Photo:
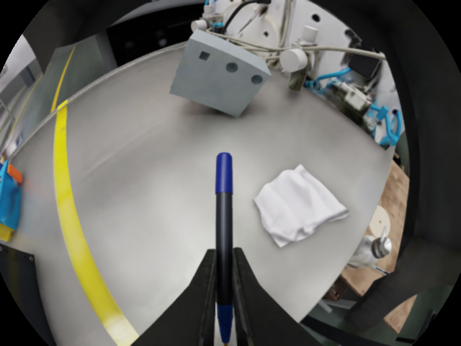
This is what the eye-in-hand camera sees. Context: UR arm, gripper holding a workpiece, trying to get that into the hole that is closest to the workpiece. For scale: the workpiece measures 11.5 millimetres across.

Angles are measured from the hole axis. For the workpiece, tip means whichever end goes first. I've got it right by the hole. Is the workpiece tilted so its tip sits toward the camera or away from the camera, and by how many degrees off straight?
Tip toward the camera, 9°
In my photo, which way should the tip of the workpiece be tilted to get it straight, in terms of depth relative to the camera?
Away from the camera
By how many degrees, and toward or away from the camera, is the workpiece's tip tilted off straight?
9 degrees, toward the camera.
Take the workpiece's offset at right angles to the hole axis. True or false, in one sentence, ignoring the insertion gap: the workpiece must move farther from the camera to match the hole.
False, it must not move farther from the camera.
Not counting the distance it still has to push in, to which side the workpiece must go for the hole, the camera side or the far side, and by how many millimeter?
To the camera side, 3.3 mm.
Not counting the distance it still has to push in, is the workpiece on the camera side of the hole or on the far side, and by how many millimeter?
On the far side, 3.3 mm.
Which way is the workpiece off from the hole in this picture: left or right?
left
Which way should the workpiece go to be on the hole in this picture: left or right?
right
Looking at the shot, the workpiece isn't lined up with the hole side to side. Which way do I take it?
Right
